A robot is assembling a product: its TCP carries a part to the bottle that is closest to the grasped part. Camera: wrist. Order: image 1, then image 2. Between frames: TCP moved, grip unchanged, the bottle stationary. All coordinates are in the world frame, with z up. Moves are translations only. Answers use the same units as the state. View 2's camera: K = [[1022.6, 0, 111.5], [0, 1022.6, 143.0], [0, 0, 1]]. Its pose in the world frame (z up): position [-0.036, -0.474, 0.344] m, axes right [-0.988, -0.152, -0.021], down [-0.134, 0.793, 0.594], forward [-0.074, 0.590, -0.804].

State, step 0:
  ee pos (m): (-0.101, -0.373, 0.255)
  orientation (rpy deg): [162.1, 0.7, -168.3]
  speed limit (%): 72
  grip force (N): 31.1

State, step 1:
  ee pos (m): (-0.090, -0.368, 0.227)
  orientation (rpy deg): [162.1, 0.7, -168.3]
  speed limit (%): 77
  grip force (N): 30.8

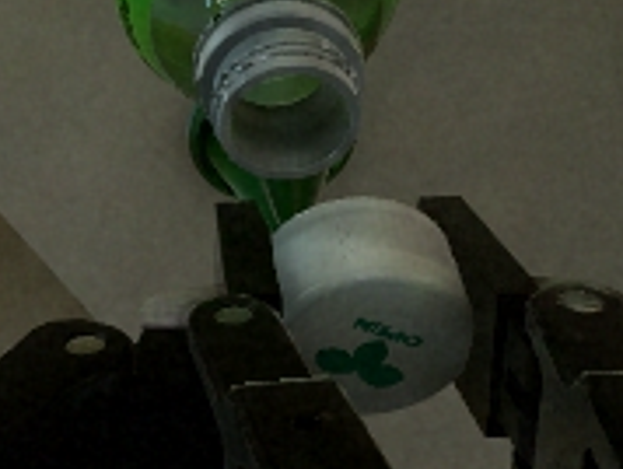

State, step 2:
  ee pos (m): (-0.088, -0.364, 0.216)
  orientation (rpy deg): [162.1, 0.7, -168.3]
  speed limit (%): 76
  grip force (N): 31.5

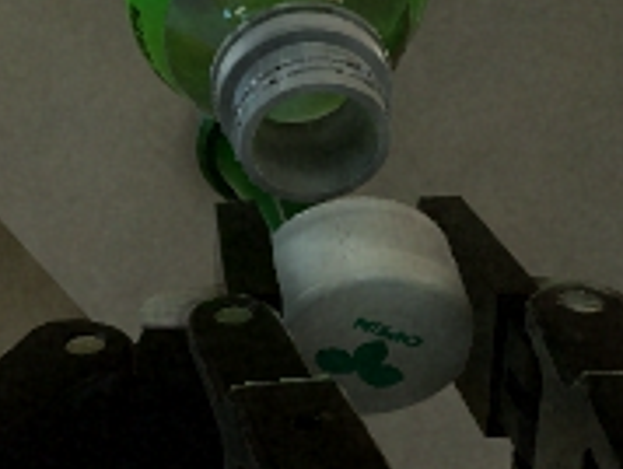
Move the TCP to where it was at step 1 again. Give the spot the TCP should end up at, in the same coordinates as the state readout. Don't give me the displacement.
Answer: (-0.090, -0.368, 0.227)
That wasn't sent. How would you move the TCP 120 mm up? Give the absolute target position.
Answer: (-0.088, -0.364, 0.336)
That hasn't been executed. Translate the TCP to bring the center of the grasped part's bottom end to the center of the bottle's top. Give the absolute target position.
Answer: (-0.083, -0.371, 0.195)
